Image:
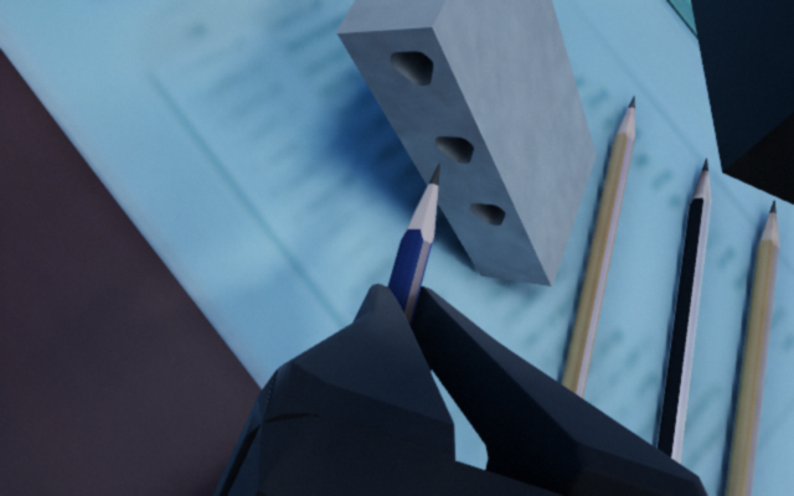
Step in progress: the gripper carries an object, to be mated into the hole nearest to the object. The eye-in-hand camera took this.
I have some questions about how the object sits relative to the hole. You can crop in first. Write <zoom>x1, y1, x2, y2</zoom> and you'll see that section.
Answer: <zoom>310, 80, 500, 270</zoom>
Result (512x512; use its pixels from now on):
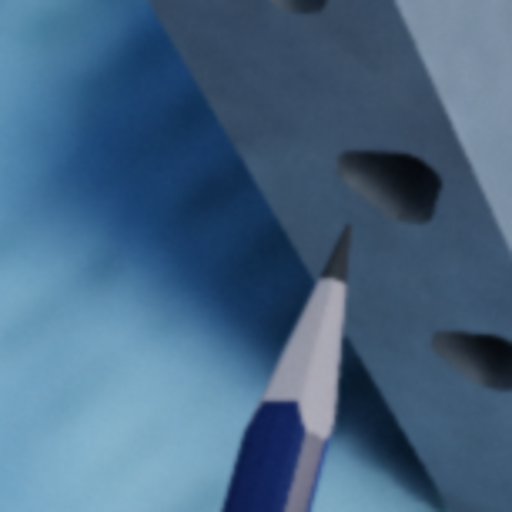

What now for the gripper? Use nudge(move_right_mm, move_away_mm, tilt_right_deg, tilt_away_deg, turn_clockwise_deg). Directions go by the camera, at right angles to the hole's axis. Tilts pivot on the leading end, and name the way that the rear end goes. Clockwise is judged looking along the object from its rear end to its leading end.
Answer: nudge(1.9, -1.8, -8, -1, 0)

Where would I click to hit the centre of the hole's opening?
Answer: (392, 184)

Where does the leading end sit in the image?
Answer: (348, 225)

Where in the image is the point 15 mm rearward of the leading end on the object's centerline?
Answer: (306, 380)

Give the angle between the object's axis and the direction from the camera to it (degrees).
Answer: 59

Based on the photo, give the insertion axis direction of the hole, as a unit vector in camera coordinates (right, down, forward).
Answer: [0.38, -0.83, 0.42]

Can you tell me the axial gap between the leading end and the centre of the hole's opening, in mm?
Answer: 4.3

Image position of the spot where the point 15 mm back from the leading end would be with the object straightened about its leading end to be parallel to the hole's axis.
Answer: (282, 370)

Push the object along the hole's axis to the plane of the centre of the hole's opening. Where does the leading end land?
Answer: (366, 186)
